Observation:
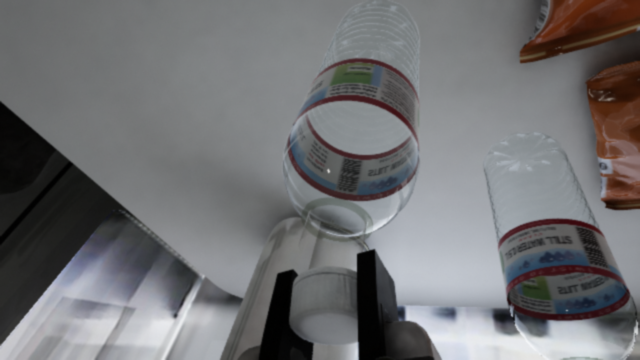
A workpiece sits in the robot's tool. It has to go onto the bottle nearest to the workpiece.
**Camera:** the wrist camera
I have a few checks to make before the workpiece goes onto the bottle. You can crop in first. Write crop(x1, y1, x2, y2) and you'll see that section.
crop(210, 130, 440, 360)
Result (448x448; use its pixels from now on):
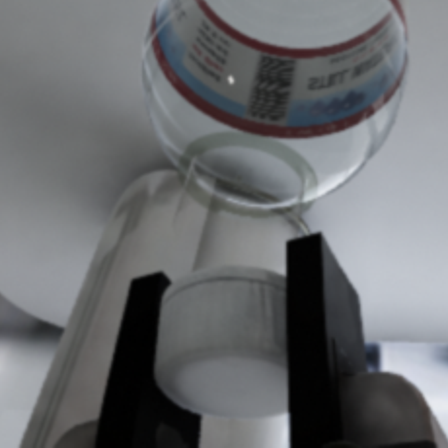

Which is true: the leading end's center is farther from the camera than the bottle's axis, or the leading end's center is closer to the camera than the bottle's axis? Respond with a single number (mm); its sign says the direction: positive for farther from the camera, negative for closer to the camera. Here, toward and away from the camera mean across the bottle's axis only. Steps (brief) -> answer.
Leading end at [237, 309], bottle at [245, 184]
Gap along the axis ≈ 25.0 mm
Pushed straight on, it lands at [258, 200]
Its miss has a component of 13.2 px farther from the camera
Scale that way ≈ 2.75 px/mm
Offset = 13.2 / 2.75 = 4.8 mm
Answer: +4.8

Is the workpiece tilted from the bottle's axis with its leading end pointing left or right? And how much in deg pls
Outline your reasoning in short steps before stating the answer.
Leading end at [237, 309]
10 mm back along its center line: [235, 361]
If it were straight, that would be at [226, 362]
The difference has a component of 8.2 px right
At about 5.71 px/mm, that's 8.2 / 5.71 = 1.4 mm
Its back end leans asin(1.4 / 10) = 8° that way, so its leading end points left
Answer: left, 8 degrees

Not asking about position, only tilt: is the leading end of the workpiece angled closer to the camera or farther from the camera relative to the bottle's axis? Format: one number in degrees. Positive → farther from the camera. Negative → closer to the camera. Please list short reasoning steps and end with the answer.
If it were straight, the workpiece would be seen about 65° from end-on
It's seen about 59° from end-on
Its back end leans 65 - 59 = 6° closer to the camera, so its leading end points farther from the camera
Answer: +6

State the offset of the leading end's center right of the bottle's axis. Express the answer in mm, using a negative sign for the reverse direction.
+3.4

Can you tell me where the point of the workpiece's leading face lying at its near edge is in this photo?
[245, 265]

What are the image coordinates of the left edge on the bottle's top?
[176, 168]

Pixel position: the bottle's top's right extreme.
[316, 199]

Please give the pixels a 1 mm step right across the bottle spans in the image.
4.8

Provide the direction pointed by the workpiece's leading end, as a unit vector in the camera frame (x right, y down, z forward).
[0.06, -0.66, 0.75]
